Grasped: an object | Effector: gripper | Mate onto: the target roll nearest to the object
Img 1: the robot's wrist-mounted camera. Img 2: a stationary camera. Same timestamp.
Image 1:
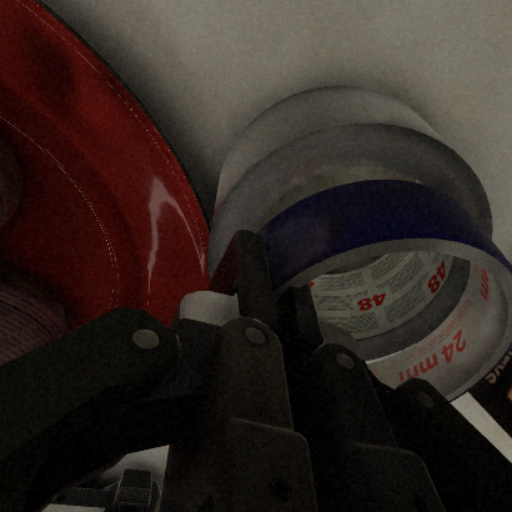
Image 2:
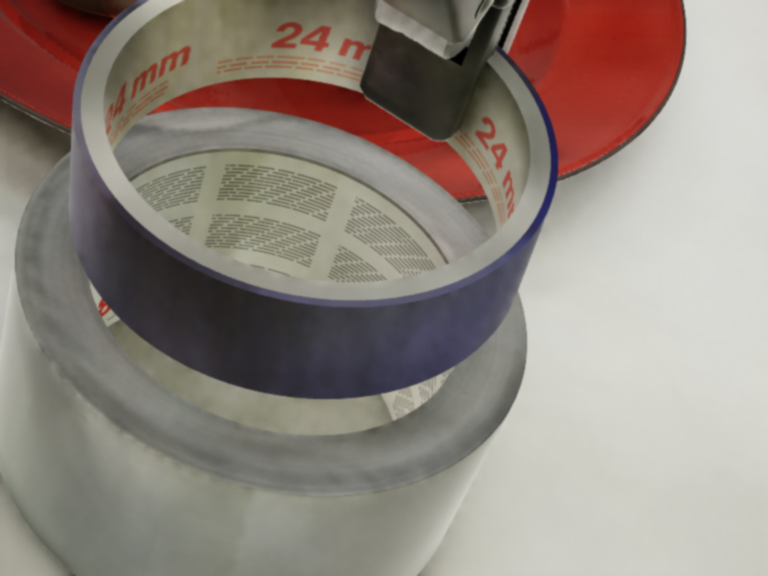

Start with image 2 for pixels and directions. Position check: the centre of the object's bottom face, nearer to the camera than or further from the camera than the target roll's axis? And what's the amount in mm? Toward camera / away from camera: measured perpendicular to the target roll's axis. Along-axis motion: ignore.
further, 1 mm
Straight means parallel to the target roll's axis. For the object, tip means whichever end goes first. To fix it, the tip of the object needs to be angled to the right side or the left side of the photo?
It needs to be angled to the left side.
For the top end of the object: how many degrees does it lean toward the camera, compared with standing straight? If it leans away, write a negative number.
+5°
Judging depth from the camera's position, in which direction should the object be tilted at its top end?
Away from the camera's position
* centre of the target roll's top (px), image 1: (353, 266)
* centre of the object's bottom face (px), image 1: (359, 296)
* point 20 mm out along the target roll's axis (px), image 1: (363, 300)
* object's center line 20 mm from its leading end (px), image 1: (375, 342)
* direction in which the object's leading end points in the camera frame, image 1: [-0.17, -0.66, 0.74]
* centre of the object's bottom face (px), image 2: (301, 214)
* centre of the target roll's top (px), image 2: (282, 279)
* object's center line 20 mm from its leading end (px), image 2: (317, 138)
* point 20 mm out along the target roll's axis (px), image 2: (307, 207)
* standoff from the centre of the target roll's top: 17 mm
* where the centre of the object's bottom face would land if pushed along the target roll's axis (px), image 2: (280, 276)
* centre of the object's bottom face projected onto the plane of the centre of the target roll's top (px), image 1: (350, 267)
